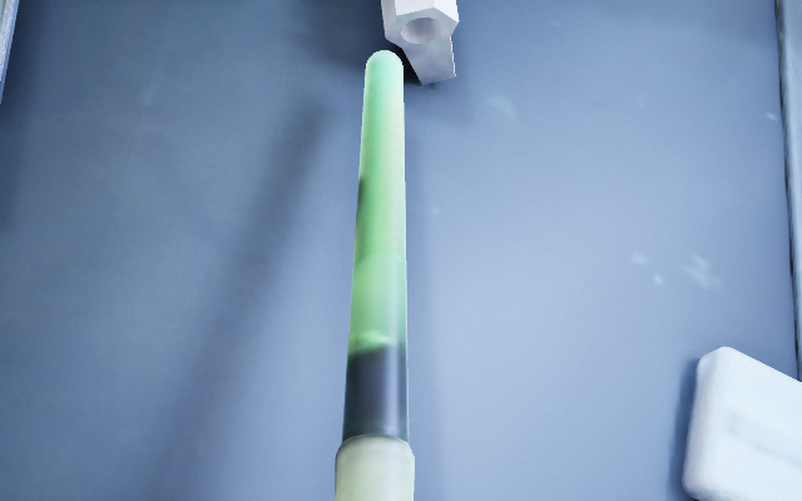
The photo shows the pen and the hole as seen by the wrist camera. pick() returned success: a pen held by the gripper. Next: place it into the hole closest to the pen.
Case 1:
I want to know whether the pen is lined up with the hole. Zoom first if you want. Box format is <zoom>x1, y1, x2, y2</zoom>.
<zoom>250, 0, 480, 230</zoom>
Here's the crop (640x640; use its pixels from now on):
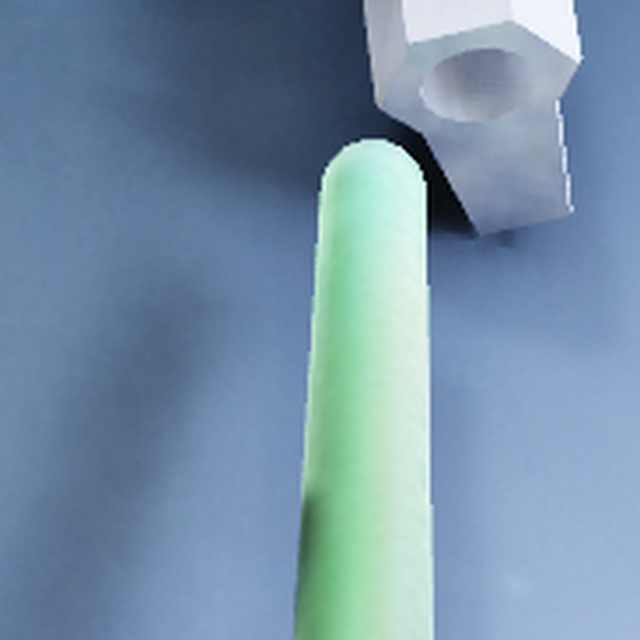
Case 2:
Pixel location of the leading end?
(373, 170)
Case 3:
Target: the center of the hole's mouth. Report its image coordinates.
(478, 85)
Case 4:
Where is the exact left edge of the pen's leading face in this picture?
(325, 174)
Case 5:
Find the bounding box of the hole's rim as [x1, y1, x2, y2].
[420, 48, 537, 121]
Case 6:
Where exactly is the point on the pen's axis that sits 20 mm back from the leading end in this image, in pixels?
(369, 344)
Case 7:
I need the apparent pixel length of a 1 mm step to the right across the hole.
12.7
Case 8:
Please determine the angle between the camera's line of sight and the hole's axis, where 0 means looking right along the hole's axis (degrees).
53
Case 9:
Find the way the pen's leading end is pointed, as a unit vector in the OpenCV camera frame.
[0.00, -0.77, 0.64]
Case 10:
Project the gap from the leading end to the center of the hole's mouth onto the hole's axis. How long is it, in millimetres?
7.5 mm
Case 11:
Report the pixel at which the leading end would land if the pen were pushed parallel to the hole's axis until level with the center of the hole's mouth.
(364, 91)
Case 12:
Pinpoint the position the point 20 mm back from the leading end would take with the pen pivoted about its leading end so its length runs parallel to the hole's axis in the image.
(401, 394)
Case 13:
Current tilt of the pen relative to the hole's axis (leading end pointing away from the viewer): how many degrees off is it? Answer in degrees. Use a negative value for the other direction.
17
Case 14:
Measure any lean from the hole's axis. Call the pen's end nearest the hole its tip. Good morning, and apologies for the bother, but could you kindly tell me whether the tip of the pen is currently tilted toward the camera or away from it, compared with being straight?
Away
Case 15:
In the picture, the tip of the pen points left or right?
right
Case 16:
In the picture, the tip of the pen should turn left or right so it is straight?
left
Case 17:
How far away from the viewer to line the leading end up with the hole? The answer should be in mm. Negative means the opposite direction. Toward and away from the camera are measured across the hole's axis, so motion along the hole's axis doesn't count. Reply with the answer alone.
1.4
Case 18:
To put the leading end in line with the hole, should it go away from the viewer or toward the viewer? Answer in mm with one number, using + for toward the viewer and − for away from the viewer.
-1.4
